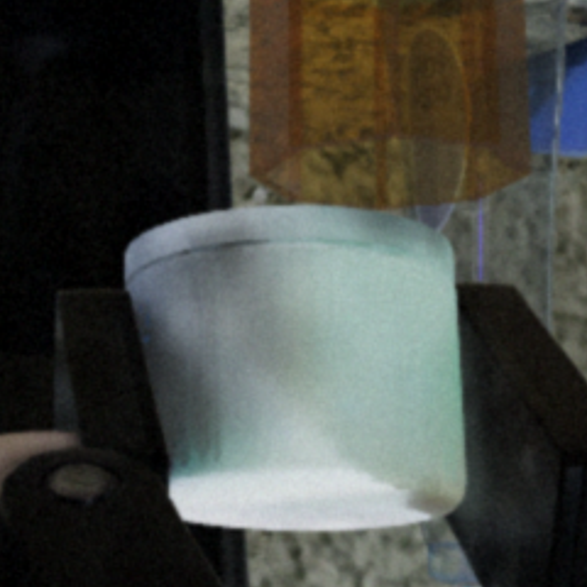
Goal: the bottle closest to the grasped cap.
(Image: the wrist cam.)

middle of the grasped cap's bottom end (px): [285, 256]
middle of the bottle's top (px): [387, 174]
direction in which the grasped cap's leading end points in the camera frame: [0.05, -0.94, 0.33]
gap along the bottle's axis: 8.2 mm
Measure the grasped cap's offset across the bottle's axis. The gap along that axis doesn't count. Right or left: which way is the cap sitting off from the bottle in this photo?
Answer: left
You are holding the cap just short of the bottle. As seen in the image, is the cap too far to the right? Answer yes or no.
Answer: No
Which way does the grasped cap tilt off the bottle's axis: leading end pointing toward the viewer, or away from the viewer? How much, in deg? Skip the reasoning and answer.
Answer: away, 4°
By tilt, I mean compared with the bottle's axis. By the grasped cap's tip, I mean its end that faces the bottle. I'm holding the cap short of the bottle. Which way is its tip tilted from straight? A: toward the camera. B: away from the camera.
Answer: B
